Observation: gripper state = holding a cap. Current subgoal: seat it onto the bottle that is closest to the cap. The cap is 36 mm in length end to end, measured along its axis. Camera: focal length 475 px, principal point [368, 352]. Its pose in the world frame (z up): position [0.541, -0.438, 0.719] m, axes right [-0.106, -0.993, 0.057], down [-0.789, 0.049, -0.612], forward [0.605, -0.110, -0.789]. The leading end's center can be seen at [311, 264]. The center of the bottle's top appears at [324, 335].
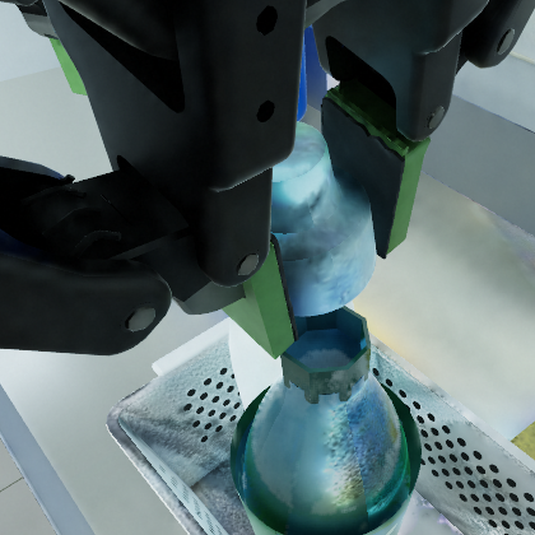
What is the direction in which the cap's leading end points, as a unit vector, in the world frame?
[0.12, -0.15, -0.98]
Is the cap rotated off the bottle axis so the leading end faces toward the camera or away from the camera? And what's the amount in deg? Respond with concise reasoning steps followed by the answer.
Leading end at [311, 264]
30 mm back along its center line: [285, 170]
If it were straight, that would be at [305, 158]
The difference has a component of 9.8 px toward the camera
At about 2.59 px/mm, that's 9.8 / 2.59 = 3.8 mm
Its top leans asin(3.8 / 30) = 7° that way, so its leading end points away from the camera
Final answer: away, 7°
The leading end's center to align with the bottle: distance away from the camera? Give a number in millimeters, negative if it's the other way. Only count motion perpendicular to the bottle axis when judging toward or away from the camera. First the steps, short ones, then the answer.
Leading end at [311, 264], bottle at [324, 335]
Gap along the axis ≈ 26.1 mm
Pushed straight on, it lands at [314, 328]
Its miss has a component of 6.6 px away from the camera
Scale that way ≈ 2.49 px/mm
Offset = 6.6 / 2.49 = 2.7 mm
Final answer: -2.7
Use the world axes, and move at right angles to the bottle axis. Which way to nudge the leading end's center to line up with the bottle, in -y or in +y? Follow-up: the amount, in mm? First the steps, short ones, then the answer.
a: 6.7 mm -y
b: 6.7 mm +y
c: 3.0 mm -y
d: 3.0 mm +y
Move right ≈ 3.1 mm, along [-0.02, -1.00, 0.00]
Move away from the camera ≈ -2.6 mm, along [1.00, -0.02, 0.00]
y: 3.1 × -1.0 + -2.6 × -0.02 = -3.0 mm
Final answer: c
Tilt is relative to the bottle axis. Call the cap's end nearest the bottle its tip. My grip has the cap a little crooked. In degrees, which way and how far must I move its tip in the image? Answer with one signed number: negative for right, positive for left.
8°
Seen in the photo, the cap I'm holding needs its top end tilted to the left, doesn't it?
No
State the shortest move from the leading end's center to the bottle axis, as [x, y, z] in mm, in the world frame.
[-2.7, -3.0, 0.0]
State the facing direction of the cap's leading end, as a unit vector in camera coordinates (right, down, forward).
[0.08, 0.50, 0.86]
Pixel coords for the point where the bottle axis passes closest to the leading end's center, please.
[323, 271]
